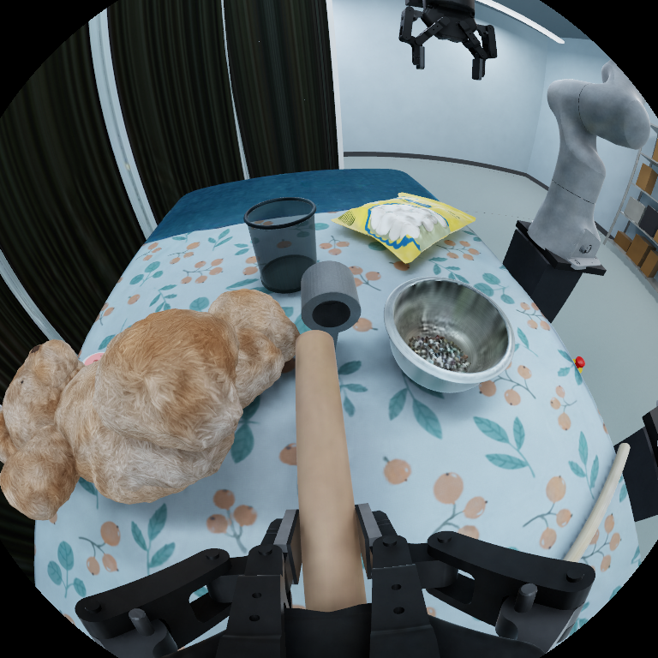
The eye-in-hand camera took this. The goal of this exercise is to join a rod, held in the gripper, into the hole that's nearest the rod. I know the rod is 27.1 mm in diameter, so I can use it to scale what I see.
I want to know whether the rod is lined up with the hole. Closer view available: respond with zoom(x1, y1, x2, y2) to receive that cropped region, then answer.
zoom(180, 270, 410, 500)
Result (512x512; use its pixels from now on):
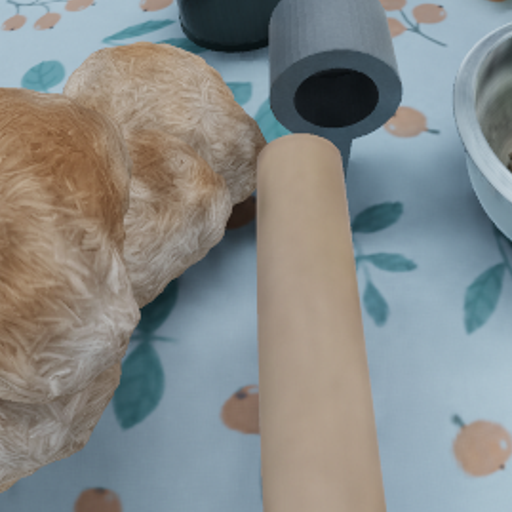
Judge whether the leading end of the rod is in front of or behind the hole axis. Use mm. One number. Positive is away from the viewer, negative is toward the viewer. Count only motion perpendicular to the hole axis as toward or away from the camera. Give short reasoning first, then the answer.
Leading end at (299, 161), hole at (336, 99)
Gap along the axis ≈ 32.8 mm
Pushed straight in, it lands at (295, 89)
Its miss has a component of 13.3 px toward the viewer
Scale that way ≈ 1.95 px/mm
Offset = 13.3 / 1.95 = 6.8 mm
Answer: -6.8
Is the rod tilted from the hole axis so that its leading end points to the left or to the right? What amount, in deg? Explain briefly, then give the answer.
Leading end at (299, 161)
50 mm back along its center line: (308, 298)
If it were straight, that would be at (307, 305)
The difference has a component of 2.3 px to the right
At about 3.72 px/mm, that's 2.3 / 3.72 = 0.6 mm
Its rear end leans asin(0.6 / 50) = 1° that way, so its leading end points to the left
Answer: 1° left
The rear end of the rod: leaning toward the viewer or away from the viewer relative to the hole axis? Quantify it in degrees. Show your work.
If it were straight, the rod would be seen about 52° from end-on
It's seen about 47° from end-on
Its rear end leans 52 - 47 = 5° toward the viewer, so its leading end points away from the viewer
Answer: 5° toward
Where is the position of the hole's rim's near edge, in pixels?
(335, 68)
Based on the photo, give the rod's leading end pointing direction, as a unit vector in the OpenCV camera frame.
[-0.08, -0.69, 0.72]
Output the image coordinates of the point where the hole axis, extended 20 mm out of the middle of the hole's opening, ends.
(341, 141)
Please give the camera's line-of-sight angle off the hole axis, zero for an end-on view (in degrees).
46
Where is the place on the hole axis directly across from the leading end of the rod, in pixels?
(344, 171)
